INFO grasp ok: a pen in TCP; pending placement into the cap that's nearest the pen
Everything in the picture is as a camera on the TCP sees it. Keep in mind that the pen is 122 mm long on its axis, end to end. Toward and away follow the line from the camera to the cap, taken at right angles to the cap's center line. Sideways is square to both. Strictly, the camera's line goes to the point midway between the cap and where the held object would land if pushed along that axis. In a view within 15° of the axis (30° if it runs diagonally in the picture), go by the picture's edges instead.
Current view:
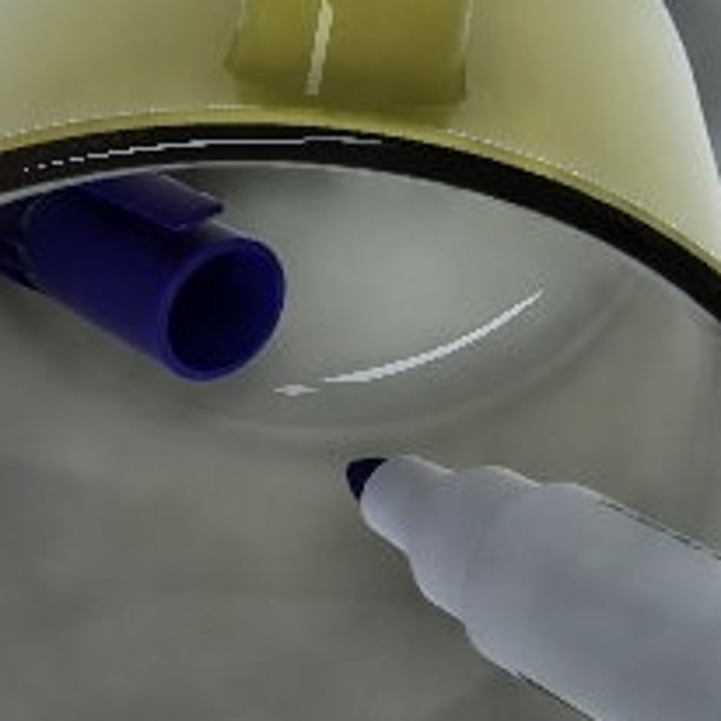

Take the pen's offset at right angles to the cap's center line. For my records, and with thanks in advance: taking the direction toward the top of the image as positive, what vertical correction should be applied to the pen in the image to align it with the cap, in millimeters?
+7.2 mm
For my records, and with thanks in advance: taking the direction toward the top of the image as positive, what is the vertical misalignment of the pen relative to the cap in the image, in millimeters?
-7.2 mm
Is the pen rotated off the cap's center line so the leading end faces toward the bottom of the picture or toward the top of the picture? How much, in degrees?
down, 1.0 degrees
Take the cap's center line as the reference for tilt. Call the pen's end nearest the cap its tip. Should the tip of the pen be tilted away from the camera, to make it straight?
No
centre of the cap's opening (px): (224, 310)
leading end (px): (352, 469)
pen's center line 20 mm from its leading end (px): (478, 538)
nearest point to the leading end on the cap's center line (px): (394, 401)
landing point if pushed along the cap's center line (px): (183, 372)
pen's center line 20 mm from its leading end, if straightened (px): (506, 558)
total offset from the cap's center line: 7.2 mm
